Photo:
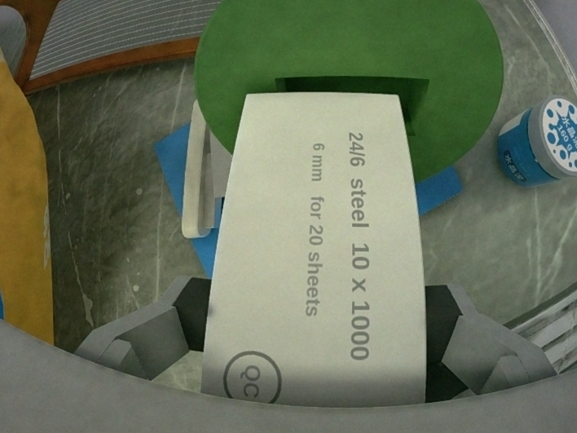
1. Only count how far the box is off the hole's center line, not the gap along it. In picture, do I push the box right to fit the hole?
Yes
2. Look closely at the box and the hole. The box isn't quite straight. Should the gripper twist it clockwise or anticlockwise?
anticlockwise
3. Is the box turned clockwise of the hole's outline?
Yes.
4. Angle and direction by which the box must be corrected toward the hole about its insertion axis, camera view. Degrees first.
2° counterclockwise
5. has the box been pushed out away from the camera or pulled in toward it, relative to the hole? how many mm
pushed out away from the camera, 3 mm
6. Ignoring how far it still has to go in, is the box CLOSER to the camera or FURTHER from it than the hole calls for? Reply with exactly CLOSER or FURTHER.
FURTHER
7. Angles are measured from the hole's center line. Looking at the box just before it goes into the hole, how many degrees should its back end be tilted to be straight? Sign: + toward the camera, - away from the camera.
+6°
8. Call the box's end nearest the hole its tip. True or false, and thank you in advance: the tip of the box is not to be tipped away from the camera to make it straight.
False
